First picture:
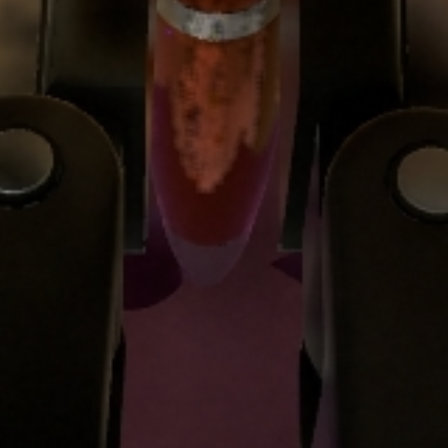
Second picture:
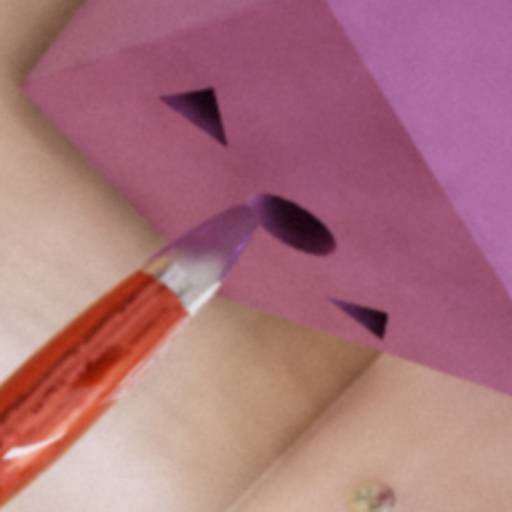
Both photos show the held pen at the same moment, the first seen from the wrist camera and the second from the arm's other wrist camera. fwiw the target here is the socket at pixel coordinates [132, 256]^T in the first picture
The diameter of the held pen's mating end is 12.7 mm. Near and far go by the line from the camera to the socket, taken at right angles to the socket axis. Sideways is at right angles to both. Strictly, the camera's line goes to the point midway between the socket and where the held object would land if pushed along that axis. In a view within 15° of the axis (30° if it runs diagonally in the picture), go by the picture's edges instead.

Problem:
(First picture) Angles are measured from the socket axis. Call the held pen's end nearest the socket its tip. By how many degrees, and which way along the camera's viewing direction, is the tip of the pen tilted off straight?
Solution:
2° away from the camera

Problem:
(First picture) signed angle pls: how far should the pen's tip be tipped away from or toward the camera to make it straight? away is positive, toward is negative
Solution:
-2°

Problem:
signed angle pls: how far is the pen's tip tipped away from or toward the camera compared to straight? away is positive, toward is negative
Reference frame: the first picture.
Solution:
+2°

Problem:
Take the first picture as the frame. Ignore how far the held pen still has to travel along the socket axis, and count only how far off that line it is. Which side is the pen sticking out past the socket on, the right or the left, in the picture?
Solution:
right

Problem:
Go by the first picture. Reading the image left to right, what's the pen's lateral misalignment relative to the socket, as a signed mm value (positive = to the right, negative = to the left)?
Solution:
+7.7 mm

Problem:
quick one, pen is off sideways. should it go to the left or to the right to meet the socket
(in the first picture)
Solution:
to the left

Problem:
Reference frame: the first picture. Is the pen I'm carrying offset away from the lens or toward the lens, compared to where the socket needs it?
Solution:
It's offset toward the lens.

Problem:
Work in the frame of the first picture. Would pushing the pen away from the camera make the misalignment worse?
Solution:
No

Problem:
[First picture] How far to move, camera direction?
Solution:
6.8 mm away from the camera.

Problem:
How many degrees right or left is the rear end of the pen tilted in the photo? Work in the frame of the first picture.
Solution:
6° right.

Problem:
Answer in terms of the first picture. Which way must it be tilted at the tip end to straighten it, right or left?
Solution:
right

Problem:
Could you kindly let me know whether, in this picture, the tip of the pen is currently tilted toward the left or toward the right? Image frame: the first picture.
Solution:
The tip is tilted toward the left.
